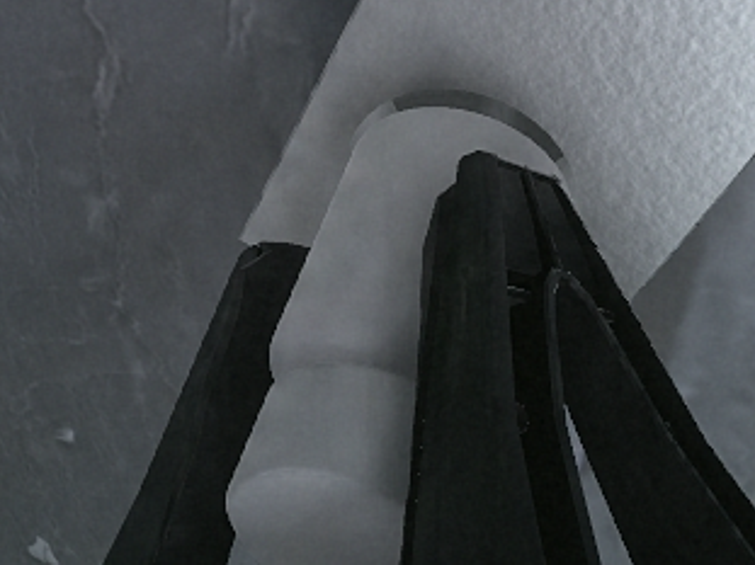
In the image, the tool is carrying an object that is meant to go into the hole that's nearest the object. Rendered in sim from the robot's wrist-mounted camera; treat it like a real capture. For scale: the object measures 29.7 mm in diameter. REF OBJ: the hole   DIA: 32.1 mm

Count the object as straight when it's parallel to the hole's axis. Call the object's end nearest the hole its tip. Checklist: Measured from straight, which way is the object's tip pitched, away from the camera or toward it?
The tip is pitched 8.3° toward the camera.
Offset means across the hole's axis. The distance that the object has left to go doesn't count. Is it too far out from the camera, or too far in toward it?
Too far in toward the camera, 2.9 mm.
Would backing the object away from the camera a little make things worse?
No
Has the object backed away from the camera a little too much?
No
